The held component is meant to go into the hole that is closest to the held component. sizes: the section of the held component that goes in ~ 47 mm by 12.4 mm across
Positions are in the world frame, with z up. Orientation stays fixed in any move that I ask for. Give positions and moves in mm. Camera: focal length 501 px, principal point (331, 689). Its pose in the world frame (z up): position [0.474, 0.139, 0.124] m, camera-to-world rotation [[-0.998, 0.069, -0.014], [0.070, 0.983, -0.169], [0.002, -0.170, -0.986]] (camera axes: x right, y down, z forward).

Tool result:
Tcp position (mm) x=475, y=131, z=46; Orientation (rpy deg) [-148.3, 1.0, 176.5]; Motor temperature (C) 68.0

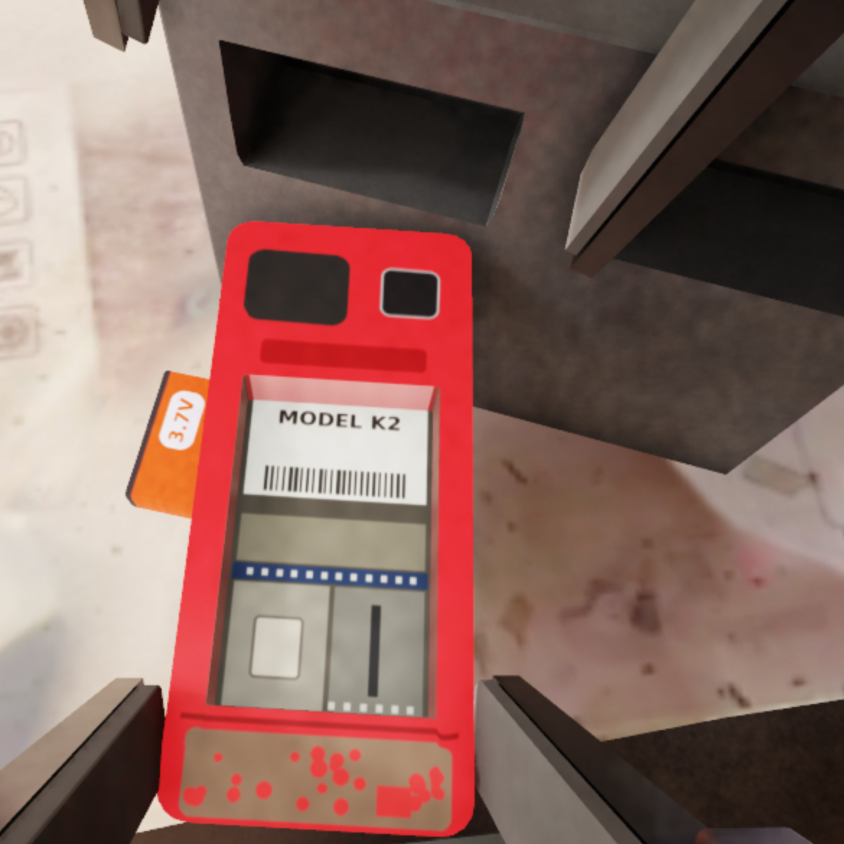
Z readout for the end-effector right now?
46 mm
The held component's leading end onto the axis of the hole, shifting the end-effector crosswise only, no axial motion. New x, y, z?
x=475, y=131, z=62
